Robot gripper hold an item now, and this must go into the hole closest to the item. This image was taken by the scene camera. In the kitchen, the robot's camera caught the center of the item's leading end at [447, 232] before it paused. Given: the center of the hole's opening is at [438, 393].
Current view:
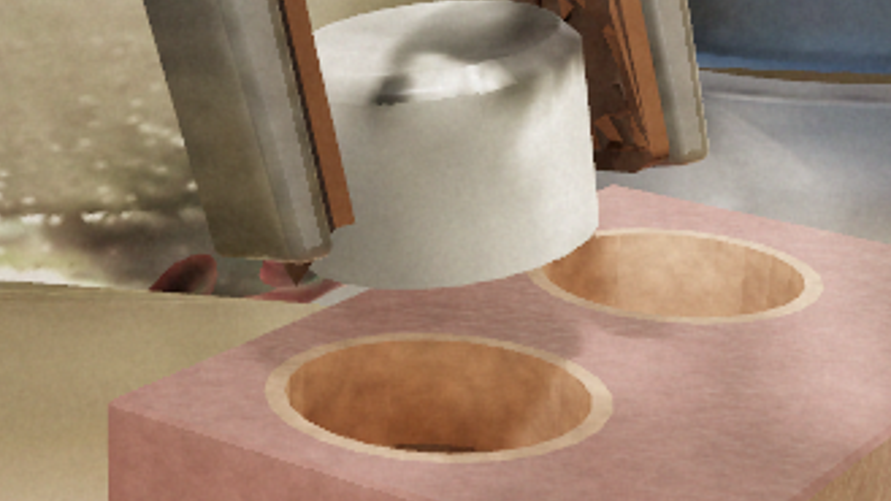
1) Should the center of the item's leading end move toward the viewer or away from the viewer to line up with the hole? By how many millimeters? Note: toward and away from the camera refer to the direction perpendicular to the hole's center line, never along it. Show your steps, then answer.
Bottom at [447, 232], hole at [438, 393]
Gap along the axis ≈ 15.8 mm
Pushed straight in, it lands at [440, 380]
Its miss has a component of 12.4 px away from the viewer
Scale that way ≈ 3.62 px/mm
Offset = 12.4 / 3.62 = 3.4 mm
So: Toward, 3.4 mm
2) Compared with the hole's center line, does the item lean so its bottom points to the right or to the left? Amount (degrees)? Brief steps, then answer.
Bottom at [447, 232]
20 mm back along its center line: [423, 36]
If it were straight, that would be at [457, 33]
The difference has a component of 33.1 px to the left
At about 10.44 px/mm, that's 33.1 / 10.44 = 3.2 mm
Its back end leans asin(3.2 / 20) = 9° that way, so its bottom points to the right
So: Right, 9 deg
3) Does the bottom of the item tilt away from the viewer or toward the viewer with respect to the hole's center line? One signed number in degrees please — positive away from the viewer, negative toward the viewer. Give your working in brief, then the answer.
If it were straight, the item would be seen about 73° from end-on
It's seen about 70° from end-on
Its back end leans 73 - 70 = 3° toward the viewer, so its bottom points away from the viewer
So: 3
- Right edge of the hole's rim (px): [593, 400]
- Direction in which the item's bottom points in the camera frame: [0.12, 0.92, 0.38]
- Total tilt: 9 deg
